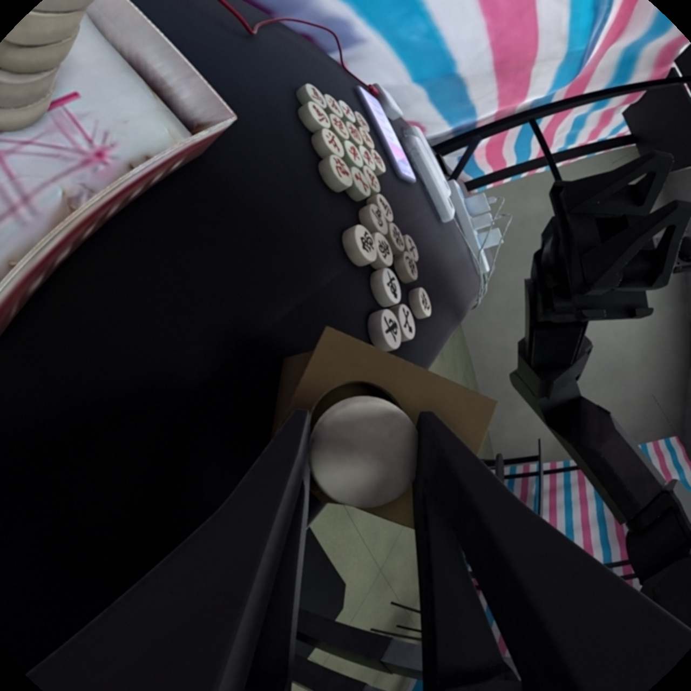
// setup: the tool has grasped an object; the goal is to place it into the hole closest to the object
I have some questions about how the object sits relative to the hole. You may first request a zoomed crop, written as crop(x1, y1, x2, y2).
crop(260, 310, 510, 560)
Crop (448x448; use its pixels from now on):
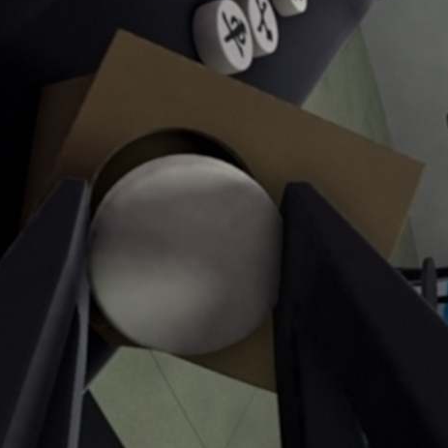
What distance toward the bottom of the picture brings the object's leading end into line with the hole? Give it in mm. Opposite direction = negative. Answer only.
-3.8
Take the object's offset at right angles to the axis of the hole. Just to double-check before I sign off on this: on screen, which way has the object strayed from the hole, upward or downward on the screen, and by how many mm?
Downward, 3.8 mm
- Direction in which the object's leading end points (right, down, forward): [-0.01, 0.07, 1.00]
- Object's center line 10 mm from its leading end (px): [188, 263]
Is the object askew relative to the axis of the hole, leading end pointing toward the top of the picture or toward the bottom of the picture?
Up
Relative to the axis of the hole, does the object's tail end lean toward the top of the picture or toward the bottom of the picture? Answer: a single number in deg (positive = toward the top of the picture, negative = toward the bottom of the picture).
-8
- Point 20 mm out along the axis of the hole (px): [178, 227]
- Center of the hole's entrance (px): [173, 216]
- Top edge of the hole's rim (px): [173, 126]
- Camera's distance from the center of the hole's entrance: 8.7 cm
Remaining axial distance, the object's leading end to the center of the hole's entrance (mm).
Hard to tell when looking along the axis: about 0 to 8 mm. A look from the side would settle it.
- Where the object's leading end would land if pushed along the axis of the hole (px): [182, 240]
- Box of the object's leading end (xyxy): [92, 154, 273, 327]
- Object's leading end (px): [183, 244]
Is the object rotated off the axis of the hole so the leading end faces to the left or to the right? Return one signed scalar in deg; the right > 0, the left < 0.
-1
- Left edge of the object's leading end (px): [91, 244]
